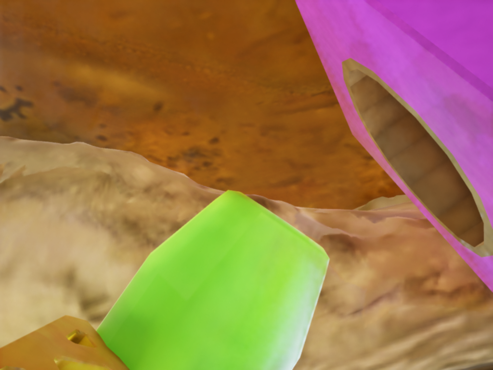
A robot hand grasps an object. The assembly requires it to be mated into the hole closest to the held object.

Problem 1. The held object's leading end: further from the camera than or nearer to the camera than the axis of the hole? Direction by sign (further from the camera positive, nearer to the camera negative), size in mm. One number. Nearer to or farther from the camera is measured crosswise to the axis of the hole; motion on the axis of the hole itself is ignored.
2.1

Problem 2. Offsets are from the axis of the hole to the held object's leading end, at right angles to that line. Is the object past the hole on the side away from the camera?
Yes

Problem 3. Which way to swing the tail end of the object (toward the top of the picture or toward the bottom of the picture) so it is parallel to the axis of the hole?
up

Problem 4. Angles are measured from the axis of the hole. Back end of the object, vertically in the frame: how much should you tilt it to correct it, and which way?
22°, up

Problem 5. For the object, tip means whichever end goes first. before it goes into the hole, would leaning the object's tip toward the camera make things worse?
no

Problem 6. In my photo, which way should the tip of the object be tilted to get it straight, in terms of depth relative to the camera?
Toward the camera

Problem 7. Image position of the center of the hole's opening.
(411, 158)

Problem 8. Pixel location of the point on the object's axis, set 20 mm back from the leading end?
(224, 305)

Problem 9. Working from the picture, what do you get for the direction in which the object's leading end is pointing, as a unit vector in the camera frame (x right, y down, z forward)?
[0.56, -0.83, 0.04]

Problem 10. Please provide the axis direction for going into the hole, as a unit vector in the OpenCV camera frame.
[0.81, -0.57, -0.10]

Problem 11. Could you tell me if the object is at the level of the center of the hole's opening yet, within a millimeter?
no

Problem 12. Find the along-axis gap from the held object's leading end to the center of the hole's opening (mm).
26.4

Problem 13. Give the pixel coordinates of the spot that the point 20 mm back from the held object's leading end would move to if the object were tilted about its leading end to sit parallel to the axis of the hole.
(199, 276)

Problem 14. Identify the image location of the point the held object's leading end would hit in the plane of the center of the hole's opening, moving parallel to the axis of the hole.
(394, 141)

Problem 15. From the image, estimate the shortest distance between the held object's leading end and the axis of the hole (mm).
4.9
